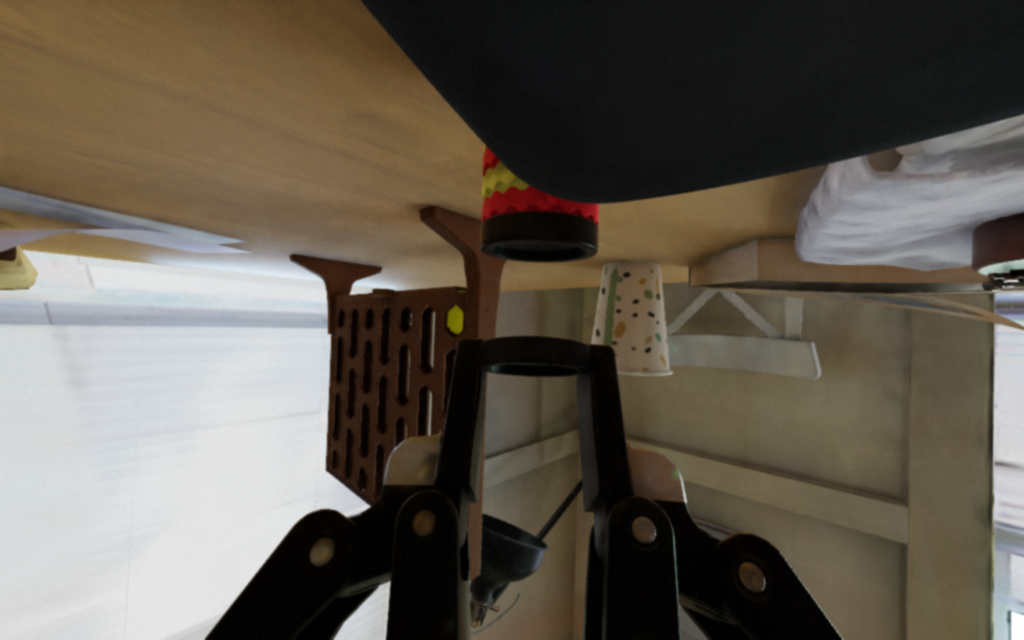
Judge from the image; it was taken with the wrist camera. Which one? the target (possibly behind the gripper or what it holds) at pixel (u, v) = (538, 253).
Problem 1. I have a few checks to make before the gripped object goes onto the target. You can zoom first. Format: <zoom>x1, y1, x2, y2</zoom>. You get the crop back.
<zoom>420, 160, 630, 370</zoom>
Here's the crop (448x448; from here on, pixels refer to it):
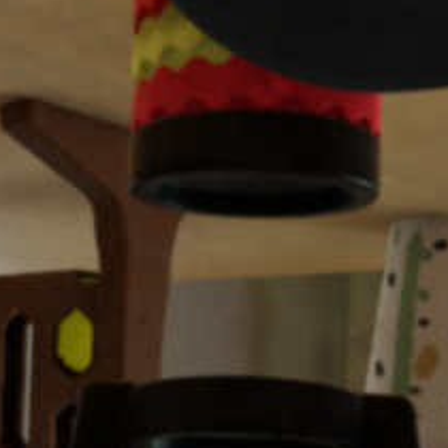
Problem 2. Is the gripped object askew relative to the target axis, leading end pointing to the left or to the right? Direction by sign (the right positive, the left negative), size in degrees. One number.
0
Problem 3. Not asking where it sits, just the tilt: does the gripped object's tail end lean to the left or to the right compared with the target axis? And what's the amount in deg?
0 degrees
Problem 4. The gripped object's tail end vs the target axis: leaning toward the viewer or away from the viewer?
toward
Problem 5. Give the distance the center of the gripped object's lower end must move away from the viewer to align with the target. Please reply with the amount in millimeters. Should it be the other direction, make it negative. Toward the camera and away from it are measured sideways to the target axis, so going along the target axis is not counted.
-1.5
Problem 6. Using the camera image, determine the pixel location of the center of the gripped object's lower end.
(243, 400)
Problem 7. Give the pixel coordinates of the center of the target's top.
(252, 198)
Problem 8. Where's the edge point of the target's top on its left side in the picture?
(128, 195)
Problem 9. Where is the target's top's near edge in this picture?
(253, 168)
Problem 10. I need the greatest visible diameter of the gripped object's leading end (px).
239
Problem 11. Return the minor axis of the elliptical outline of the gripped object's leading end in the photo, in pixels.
45
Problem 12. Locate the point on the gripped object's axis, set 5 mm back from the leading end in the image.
(242, 438)
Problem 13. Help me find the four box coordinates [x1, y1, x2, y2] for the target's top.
[130, 169, 379, 220]
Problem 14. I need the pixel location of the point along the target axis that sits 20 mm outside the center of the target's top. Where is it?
(246, 353)
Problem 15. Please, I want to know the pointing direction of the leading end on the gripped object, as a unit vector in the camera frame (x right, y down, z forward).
[0.04, -0.97, 0.25]
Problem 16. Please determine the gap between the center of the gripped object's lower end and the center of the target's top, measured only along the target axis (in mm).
26.2
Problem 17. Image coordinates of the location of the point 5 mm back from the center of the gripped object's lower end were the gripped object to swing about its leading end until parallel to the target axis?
(242, 438)
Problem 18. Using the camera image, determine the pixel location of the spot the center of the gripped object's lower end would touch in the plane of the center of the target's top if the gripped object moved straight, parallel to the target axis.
(250, 200)
